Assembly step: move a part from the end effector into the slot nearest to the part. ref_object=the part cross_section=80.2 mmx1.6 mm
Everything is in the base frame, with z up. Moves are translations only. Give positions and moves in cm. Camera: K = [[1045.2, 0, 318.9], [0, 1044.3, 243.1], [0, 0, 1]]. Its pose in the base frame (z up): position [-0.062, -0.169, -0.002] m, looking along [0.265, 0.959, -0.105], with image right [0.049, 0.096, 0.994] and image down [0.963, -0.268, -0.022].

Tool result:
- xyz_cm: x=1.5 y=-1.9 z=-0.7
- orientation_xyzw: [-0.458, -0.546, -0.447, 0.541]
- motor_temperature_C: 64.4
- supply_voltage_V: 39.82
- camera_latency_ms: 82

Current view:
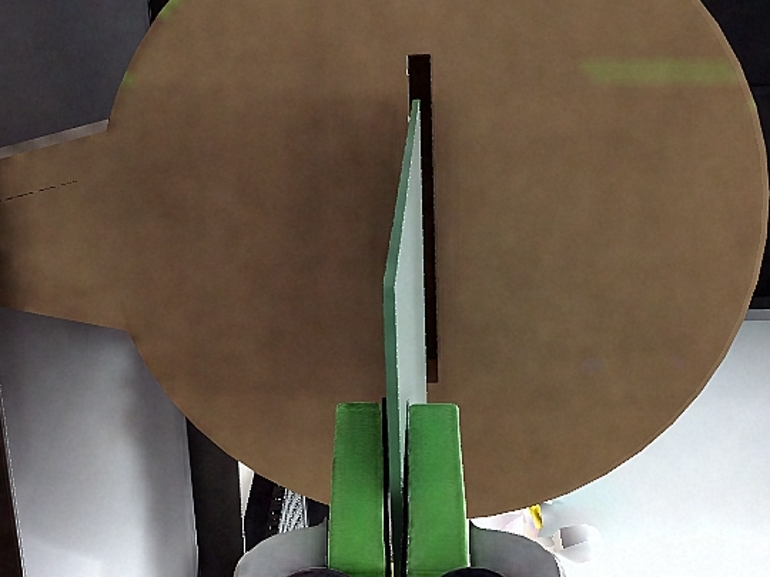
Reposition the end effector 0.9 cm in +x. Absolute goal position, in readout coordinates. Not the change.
x=2.4 y=-1.9 z=-0.7
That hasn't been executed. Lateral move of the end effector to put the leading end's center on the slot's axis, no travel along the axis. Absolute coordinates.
x=0.8 y=-1.9 z=-0.6
